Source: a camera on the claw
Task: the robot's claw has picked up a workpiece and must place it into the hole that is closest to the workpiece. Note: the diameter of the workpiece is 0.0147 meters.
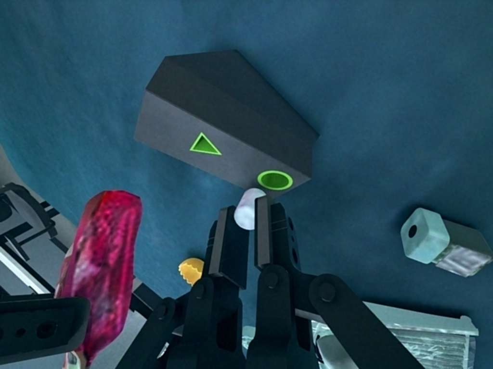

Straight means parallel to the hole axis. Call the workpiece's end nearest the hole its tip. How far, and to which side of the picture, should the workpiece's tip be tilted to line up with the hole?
5° to the left
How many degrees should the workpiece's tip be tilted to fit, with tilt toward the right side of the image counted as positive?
-5°
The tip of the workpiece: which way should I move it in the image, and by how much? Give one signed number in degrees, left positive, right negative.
5°
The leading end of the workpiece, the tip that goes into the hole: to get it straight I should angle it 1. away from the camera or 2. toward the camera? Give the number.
2
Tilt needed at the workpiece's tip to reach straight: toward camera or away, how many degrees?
Toward, 31°
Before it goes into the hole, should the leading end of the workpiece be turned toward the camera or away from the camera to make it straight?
toward
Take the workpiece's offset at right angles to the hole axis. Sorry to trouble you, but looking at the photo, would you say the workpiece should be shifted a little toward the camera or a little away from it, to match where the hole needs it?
toward
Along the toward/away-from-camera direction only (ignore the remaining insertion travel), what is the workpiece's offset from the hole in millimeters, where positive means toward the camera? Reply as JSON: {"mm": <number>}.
{"mm": -10}
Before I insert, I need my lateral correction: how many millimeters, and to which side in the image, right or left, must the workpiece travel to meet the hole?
10 mm, right
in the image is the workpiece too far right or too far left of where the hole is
too far left
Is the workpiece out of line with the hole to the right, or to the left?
left
